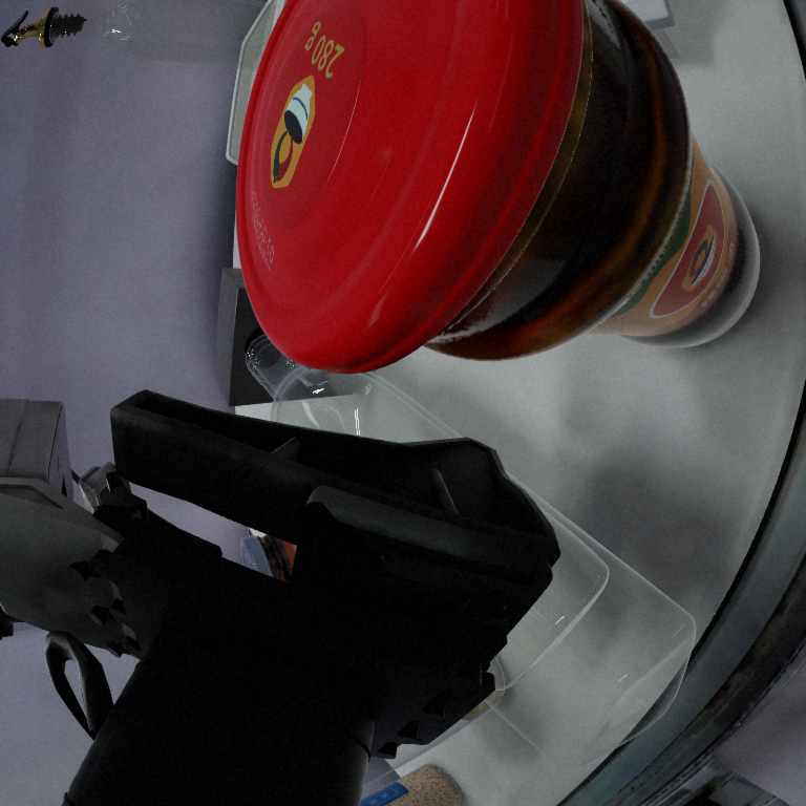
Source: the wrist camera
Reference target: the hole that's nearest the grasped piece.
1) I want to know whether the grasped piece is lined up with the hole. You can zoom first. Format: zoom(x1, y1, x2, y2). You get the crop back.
zoom(190, 270, 380, 460)
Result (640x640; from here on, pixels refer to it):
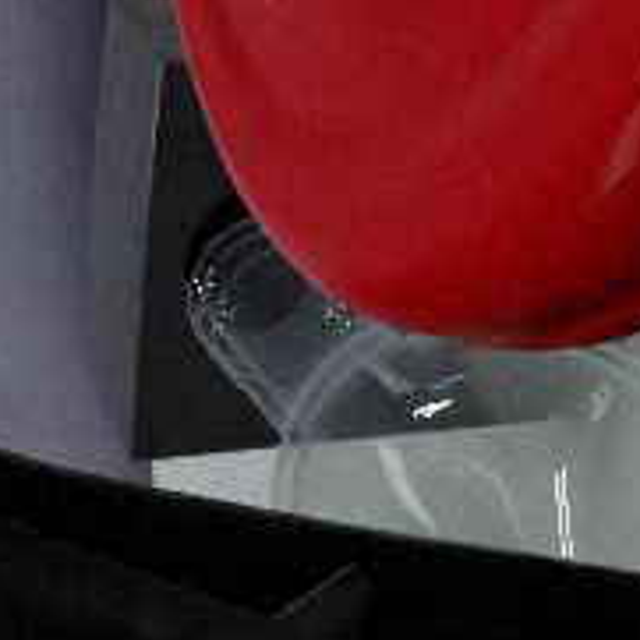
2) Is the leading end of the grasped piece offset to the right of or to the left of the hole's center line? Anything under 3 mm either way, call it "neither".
left
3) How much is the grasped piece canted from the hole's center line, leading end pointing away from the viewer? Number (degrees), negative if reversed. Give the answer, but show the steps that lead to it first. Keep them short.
Leading end at (255, 283)
50 mm back along its center line: (377, 412)
If it were straight, that would be at (347, 417)
The difference has a component of 15.2 px away from the viewer
At about 4.84 px/mm, that's 15.2 / 4.84 = 3.1 mm
Its back end leans asin(3.1 / 50) = 4° that way, so its leading end points toward the viewer
Final answer: -4
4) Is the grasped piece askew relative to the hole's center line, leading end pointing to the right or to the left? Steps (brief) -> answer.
Leading end at (255, 283)
50 mm back along its center line: (377, 412)
If it were straight, that would be at (347, 417)
The difference has a component of 27.9 px to the right
At about 6.16 px/mm, that's 27.9 / 6.16 = 4.5 mm
Its back end leans asin(4.5 / 50) = 5° that way, so its leading end points to the left
Final answer: left
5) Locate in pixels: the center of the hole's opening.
(261, 258)
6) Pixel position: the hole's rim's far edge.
(299, 313)
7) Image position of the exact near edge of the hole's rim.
(221, 199)
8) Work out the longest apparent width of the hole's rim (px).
161
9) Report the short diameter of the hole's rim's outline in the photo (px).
136
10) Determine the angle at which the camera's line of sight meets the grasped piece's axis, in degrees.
35
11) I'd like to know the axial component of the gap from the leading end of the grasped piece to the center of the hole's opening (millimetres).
5.8
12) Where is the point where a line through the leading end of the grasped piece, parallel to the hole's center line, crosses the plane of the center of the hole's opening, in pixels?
(247, 271)
